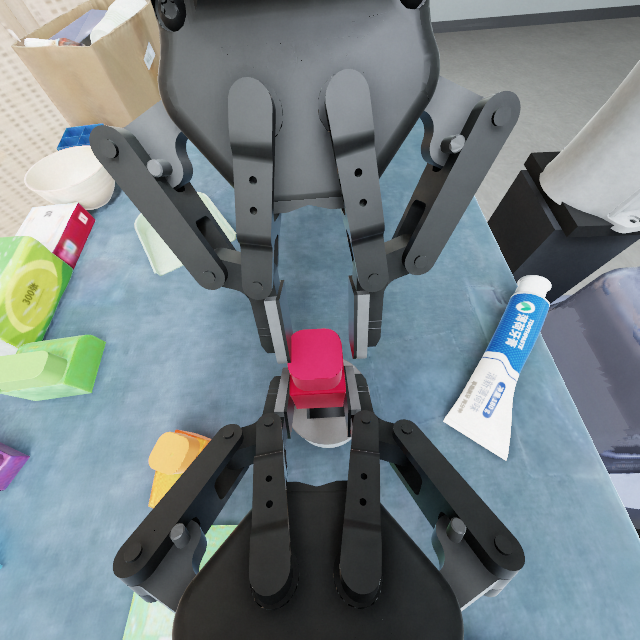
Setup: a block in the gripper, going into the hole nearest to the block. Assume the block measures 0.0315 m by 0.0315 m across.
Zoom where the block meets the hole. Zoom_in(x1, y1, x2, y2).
zoom_in(250, 330, 370, 450)
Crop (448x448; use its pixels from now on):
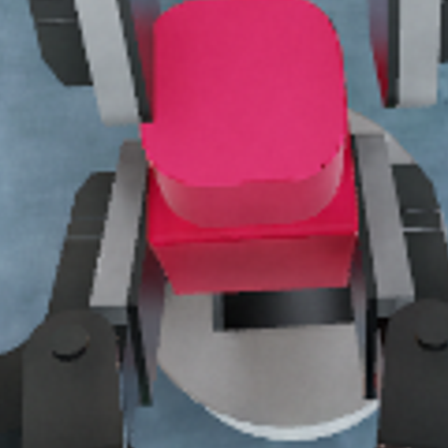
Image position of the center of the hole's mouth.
x=284, y=248
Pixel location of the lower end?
x=257, y=205
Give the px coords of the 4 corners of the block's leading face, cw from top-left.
x=174, y=130, x=334, y=121, x=349, y=286, x=174, y=296
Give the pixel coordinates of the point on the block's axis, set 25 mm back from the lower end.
x=252, y=161
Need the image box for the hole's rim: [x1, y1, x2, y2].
[208, 170, 367, 331]
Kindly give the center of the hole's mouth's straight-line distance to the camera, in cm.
23.9 cm
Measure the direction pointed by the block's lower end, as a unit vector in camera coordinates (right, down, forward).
[0.04, 0.50, 0.87]
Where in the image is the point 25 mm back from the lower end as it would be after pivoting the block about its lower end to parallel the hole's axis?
x=250, y=166
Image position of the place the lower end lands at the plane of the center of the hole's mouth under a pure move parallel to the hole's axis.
x=267, y=258
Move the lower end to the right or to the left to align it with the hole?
Right
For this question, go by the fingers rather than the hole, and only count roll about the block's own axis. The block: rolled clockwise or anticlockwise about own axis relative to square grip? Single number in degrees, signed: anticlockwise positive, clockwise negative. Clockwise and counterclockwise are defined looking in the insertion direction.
1
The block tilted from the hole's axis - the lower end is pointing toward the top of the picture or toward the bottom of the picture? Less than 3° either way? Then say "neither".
neither
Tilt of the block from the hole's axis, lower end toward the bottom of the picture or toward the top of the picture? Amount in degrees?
2° down
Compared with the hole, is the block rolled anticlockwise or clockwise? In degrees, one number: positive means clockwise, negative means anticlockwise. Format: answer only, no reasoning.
0
